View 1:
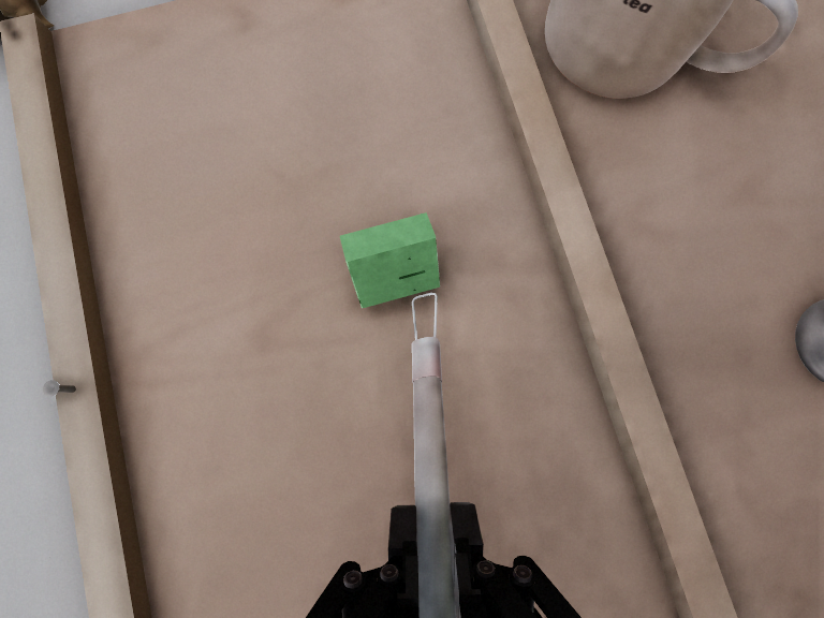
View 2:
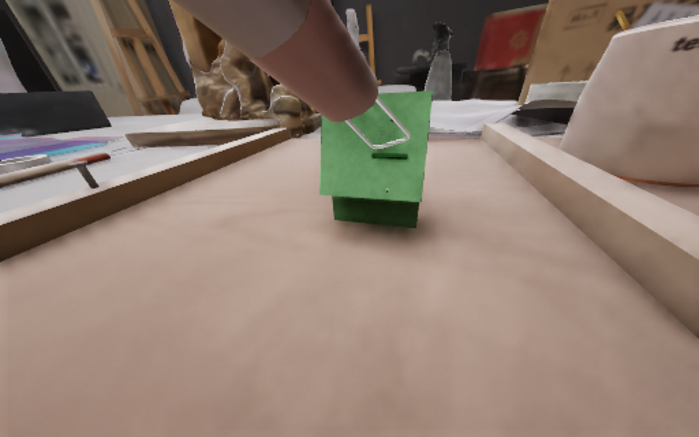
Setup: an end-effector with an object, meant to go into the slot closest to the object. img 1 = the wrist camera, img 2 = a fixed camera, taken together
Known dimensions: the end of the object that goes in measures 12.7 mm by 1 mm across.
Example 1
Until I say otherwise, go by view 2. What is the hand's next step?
Swing the object's back end 13° to the right and 8° toward the bottom of the picture, pivoting on its leading end. Turn it 14° clockwise, as seen from its back end. Shift the object 2.2 mm to the left and 1.9 mm toward the bottom of the picture. Then slide it straight in.
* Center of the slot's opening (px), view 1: (412, 274)
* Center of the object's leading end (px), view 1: (424, 294)
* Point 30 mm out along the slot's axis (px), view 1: (429, 325)
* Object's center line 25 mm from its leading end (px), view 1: (426, 337)
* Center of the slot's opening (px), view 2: (389, 156)
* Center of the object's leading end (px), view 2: (392, 143)
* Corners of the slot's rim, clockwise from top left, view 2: (371, 153), (408, 153), (407, 159), (371, 158)
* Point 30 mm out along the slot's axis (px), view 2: (378, 140)
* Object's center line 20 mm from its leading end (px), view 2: (367, 116)
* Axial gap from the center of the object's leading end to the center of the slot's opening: 14.4 mm
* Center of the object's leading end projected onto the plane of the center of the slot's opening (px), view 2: (395, 151)
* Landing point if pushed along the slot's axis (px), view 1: (416, 271)
